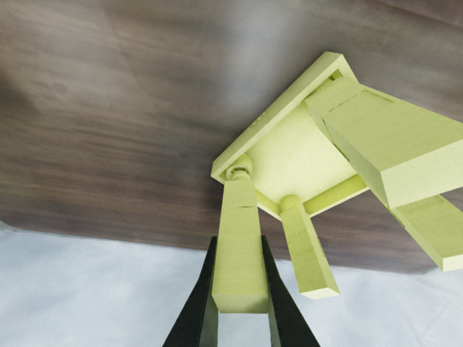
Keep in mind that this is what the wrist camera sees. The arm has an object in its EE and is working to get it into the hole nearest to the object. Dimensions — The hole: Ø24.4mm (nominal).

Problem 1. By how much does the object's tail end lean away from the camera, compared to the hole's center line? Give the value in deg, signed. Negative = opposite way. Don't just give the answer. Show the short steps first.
If it were straight, the object would be seen about 41° from end-on
It's seen about 36° from end-on
Its tail end leans 41 - 36 = 5° towards the camera, so its leading end points away from the camera
So: -5
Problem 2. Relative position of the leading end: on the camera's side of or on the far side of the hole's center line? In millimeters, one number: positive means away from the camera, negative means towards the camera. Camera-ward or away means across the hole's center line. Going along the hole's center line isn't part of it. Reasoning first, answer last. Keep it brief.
Leading end at (240, 177), hole at (239, 175)
Gap along the axis ≈ 4.0 mm
Pushed straight in, it lands at (240, 175)
Its miss has a component of 0.2 px towards the camera
Scale that way ≈ 0.63 px/mm
Offset = 0.2 / 0.63 = 0.3 mm
So: -0.3
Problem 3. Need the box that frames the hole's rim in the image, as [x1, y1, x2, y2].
[229, 167, 249, 182]
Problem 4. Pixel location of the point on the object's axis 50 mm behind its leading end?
(240, 208)
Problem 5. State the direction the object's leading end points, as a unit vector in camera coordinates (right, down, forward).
[0.04, -0.57, 0.82]
